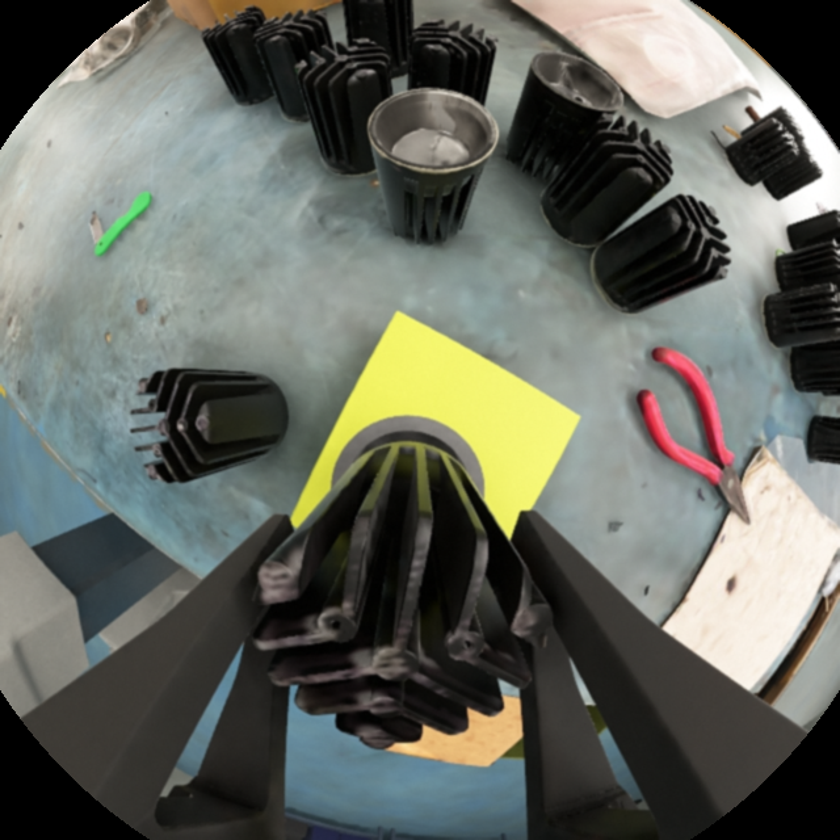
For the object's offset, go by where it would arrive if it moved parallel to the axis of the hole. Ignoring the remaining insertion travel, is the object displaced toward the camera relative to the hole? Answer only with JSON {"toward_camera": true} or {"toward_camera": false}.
{"toward_camera": false}

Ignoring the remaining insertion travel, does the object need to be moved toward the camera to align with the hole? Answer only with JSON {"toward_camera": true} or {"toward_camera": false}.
{"toward_camera": true}

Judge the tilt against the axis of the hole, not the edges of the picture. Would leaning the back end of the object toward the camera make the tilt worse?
Yes
